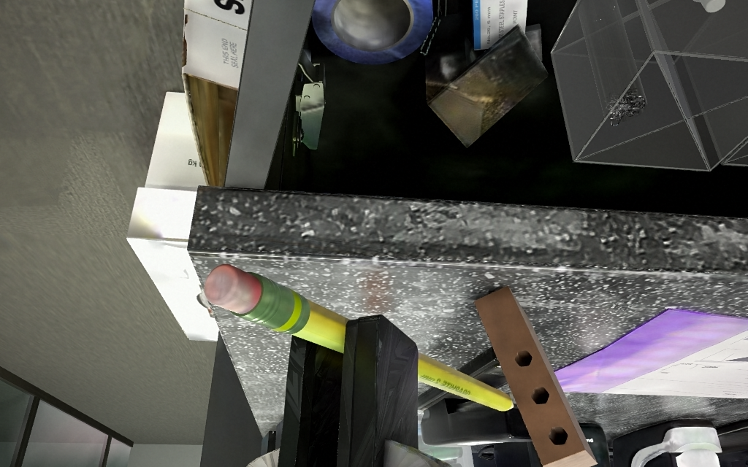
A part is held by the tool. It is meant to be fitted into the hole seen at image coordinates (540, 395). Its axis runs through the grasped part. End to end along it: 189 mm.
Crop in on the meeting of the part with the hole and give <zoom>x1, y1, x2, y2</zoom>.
<zoom>470, 360, 570, 460</zoom>
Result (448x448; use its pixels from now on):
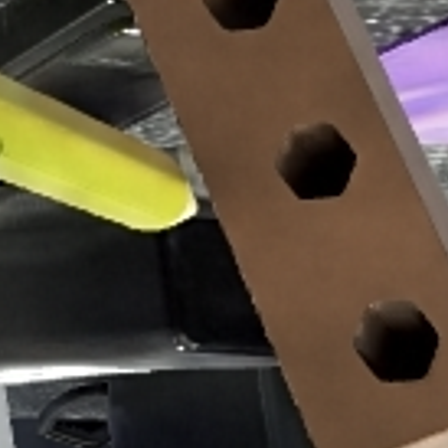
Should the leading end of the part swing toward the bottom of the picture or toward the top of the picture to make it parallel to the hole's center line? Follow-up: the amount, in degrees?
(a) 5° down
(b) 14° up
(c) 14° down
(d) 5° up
a
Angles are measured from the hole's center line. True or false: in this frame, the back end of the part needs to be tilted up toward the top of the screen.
True
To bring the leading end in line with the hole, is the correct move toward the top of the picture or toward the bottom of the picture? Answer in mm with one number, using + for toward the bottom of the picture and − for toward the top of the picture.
-5.9
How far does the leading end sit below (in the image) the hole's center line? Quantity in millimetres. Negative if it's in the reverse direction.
5.9
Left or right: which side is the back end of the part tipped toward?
Left
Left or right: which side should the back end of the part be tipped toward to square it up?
Right
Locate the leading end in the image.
(196, 209)
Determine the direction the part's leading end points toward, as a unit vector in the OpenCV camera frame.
[0.45, 0.36, 0.82]
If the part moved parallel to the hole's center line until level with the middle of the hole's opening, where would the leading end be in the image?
(220, 230)
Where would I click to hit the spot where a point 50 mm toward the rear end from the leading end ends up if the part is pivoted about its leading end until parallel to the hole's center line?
(61, 91)
